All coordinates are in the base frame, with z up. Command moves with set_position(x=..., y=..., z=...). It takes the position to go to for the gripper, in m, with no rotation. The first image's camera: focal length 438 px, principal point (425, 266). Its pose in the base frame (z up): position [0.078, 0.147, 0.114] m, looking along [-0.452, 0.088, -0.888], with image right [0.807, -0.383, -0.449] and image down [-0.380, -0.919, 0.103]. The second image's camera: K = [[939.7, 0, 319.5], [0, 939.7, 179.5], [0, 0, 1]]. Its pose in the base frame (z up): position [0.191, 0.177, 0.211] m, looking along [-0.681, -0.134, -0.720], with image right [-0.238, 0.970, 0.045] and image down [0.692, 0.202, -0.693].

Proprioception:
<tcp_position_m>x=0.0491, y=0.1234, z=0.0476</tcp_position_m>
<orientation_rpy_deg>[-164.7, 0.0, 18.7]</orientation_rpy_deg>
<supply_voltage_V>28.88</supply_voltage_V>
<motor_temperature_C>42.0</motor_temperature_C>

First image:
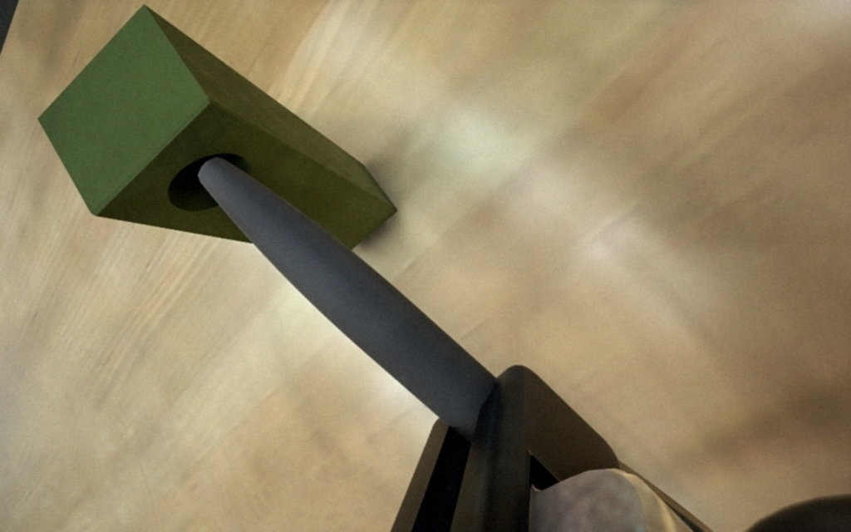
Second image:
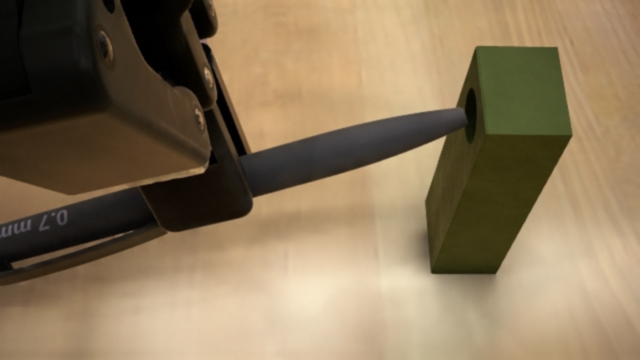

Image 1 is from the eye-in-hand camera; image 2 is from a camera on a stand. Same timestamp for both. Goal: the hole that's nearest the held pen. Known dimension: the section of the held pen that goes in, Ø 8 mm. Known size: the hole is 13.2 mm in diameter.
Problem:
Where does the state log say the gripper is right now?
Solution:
x=0.0491, y=0.1234, z=0.0476

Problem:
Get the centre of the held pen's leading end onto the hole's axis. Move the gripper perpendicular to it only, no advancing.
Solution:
set_position(x=0.0434, y=0.1218, z=0.0423)
